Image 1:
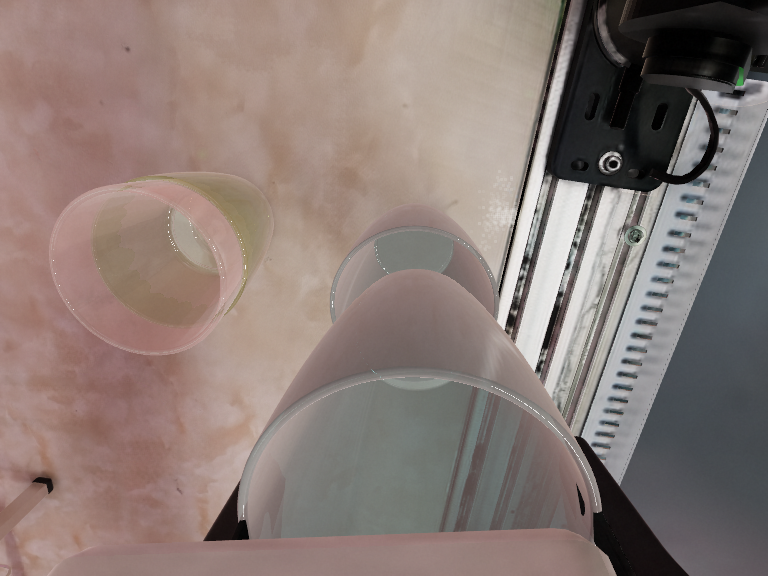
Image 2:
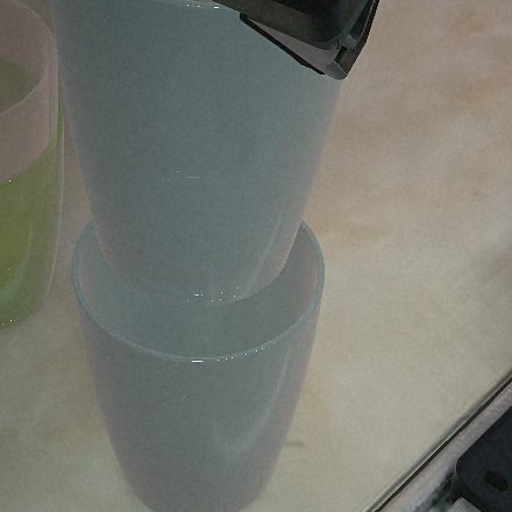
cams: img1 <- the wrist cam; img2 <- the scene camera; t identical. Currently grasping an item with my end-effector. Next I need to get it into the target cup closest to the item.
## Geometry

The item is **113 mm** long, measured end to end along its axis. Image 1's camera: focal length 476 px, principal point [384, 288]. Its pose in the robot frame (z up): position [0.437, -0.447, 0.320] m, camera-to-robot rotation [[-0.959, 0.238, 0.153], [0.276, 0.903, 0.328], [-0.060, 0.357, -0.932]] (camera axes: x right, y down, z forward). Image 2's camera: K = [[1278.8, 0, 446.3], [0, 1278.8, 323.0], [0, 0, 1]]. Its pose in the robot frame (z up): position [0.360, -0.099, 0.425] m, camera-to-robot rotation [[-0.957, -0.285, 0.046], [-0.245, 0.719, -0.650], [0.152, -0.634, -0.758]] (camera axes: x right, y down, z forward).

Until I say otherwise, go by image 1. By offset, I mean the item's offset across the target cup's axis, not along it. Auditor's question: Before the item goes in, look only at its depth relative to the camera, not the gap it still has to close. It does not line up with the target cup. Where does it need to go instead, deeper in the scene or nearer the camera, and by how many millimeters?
Nearer the camera, 4 mm

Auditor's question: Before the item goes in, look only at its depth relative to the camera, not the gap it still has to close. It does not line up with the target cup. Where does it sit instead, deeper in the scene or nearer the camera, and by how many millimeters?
Deeper in the scene, 4 mm

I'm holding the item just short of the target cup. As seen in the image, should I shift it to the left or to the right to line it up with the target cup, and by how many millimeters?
To the left, 1 mm

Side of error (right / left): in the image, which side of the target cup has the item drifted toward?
Right

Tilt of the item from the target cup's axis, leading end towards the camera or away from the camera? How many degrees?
3° away

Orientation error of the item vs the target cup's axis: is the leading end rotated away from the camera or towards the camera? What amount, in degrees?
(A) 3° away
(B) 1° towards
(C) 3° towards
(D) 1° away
A

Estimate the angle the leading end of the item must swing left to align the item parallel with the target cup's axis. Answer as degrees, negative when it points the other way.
0

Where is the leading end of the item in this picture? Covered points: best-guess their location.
[415, 330]

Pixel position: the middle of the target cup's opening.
[413, 309]

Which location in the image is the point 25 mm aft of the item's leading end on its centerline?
[415, 355]

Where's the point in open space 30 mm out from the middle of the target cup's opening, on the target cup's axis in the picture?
[413, 338]

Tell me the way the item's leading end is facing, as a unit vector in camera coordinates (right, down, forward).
[0.06, -0.31, 0.95]

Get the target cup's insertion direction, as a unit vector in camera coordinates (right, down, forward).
[0.06, -0.36, 0.93]

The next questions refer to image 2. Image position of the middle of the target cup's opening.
[200, 263]

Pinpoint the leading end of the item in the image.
[196, 240]

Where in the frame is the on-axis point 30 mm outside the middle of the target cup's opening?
[201, 197]

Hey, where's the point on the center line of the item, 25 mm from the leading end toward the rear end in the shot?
[198, 179]

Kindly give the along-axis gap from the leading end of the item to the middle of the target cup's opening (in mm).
15

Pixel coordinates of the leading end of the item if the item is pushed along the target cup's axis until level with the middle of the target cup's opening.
[195, 272]

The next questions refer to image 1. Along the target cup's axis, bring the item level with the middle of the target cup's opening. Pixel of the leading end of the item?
[415, 316]
